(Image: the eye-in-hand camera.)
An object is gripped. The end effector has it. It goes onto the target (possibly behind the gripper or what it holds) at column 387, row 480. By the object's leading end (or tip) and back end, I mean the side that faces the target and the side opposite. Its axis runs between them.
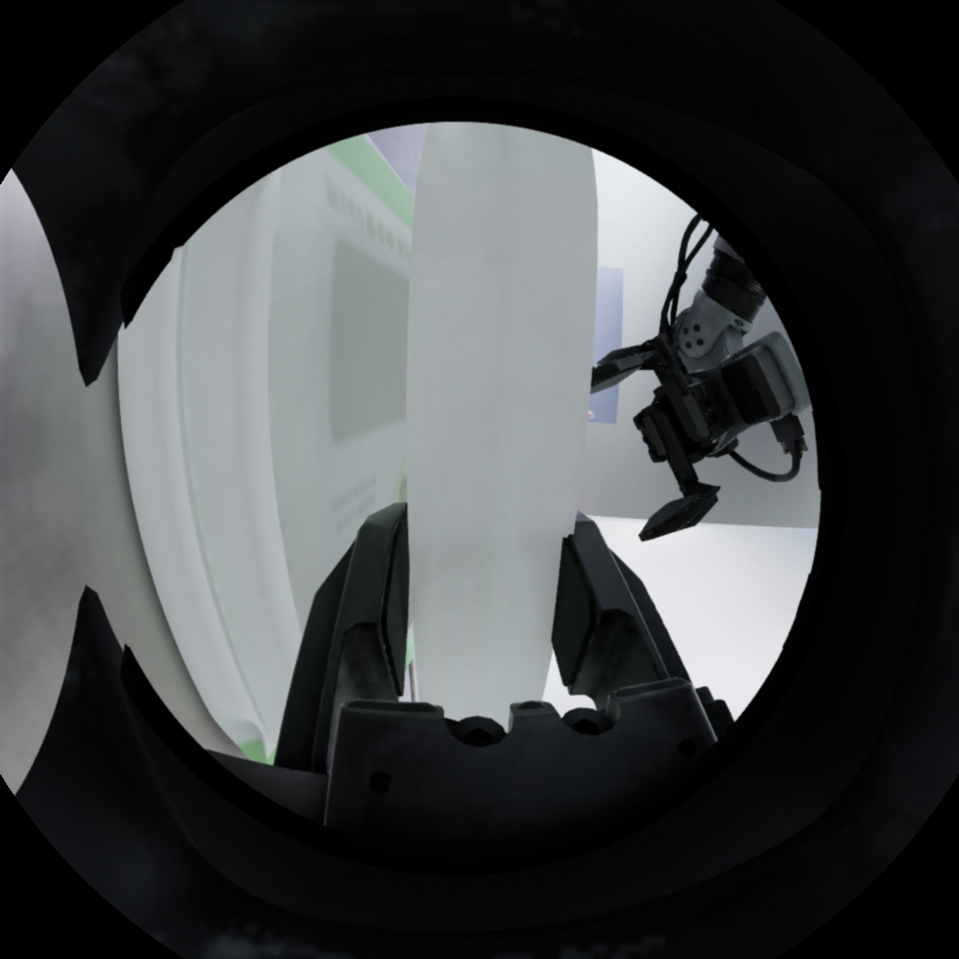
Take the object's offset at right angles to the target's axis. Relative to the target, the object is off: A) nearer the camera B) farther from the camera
A
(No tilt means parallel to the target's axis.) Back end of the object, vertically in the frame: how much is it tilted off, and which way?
4°, up
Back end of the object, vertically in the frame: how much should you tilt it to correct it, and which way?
4°, down
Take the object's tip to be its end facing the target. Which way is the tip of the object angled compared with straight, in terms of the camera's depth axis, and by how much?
Toward the camera, 13°
